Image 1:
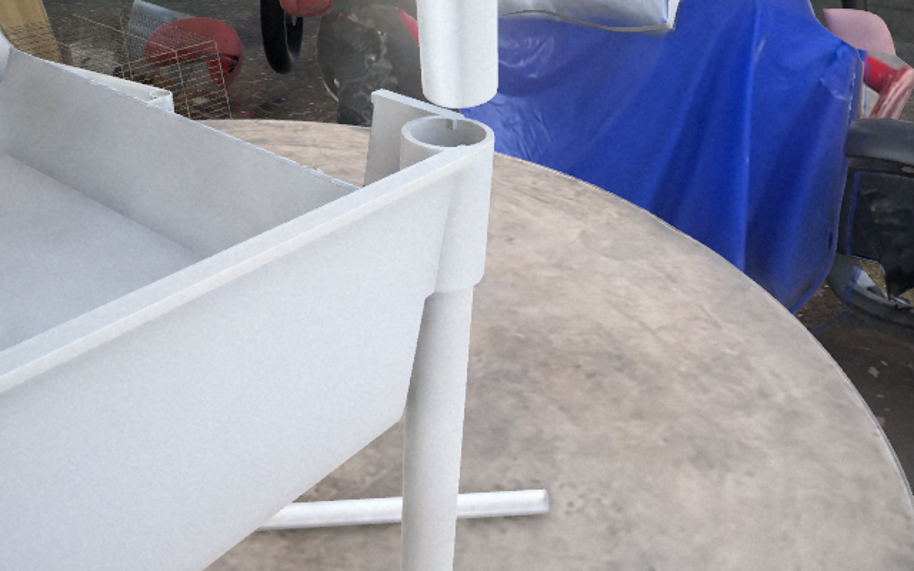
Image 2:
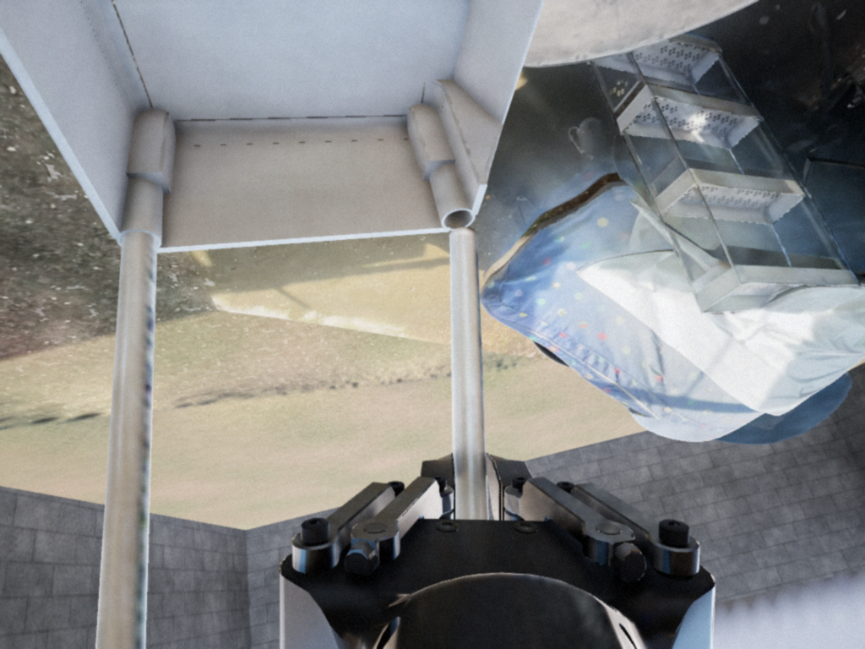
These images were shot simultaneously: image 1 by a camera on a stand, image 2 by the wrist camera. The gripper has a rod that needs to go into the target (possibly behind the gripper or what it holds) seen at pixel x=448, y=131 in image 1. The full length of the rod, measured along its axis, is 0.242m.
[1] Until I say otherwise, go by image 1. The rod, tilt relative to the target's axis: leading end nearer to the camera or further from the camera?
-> further
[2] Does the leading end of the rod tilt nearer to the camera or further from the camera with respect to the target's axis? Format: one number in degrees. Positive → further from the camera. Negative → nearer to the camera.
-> 11
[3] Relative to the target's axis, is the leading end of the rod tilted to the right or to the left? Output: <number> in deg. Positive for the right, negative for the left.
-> 5
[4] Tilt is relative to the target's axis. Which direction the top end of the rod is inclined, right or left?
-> It is inclined to the left.
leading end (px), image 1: [460, 89]
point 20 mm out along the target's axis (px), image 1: [453, 28]
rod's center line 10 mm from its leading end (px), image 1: [458, 40]
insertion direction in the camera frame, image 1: [-0.05, 0.85, 0.52]
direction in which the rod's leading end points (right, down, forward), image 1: [0.03, 0.74, 0.67]
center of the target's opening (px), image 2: [458, 219]
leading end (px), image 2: [463, 234]
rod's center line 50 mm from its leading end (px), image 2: [465, 321]
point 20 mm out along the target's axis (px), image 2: [467, 251]
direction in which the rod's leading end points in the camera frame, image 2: [0.00, -0.90, 0.43]
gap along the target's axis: 9 mm
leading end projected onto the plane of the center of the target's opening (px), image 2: [459, 221]
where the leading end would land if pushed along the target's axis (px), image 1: [457, 132]
